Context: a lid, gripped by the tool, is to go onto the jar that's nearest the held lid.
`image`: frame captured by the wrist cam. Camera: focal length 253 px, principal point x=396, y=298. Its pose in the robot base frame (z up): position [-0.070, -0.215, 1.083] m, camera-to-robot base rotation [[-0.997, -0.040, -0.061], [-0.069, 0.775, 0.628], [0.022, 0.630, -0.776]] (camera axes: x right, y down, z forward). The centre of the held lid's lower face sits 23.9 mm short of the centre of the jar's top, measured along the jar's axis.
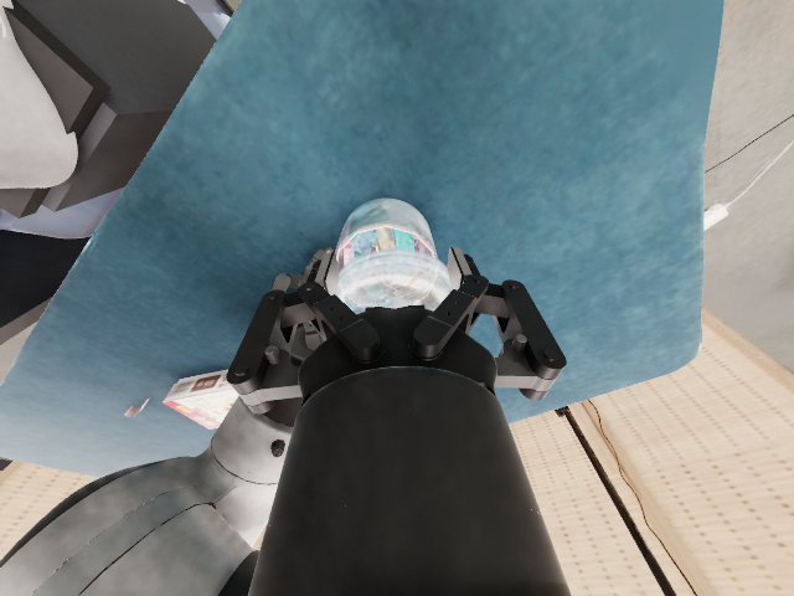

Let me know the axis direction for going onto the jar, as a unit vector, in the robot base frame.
[0.00, 0.00, -1.00]
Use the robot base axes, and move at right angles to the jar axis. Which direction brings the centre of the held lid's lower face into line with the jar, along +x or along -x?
+x
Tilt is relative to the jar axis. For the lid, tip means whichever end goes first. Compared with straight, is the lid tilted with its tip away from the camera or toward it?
It's tilted with its tip toward the camera.
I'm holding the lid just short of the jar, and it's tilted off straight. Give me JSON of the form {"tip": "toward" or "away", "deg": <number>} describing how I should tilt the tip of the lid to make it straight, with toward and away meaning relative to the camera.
{"tip": "away", "deg": 12}
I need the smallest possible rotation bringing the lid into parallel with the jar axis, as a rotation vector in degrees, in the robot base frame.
[12, 2, 0]
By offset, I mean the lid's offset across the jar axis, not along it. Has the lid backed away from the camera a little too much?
Yes
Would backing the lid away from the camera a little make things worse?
Yes
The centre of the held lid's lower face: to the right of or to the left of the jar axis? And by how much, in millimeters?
7.2 mm right
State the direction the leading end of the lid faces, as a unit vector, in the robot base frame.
[0.04, -0.20, -0.98]
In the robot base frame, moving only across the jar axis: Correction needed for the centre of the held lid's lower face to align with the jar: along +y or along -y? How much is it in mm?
4.3 mm -y
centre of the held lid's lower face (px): x=394, y=295
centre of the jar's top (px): x=385, y=274
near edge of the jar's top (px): x=385, y=225
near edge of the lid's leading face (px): x=395, y=248
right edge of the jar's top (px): x=437, y=274
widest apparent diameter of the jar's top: 103 px
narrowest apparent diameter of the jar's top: 86 px
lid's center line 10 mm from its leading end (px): x=394, y=304
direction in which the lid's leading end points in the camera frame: [-0.05, -0.77, 0.63]
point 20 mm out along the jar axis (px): x=385, y=288
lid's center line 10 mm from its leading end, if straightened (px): x=394, y=303
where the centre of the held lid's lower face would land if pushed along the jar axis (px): x=393, y=279
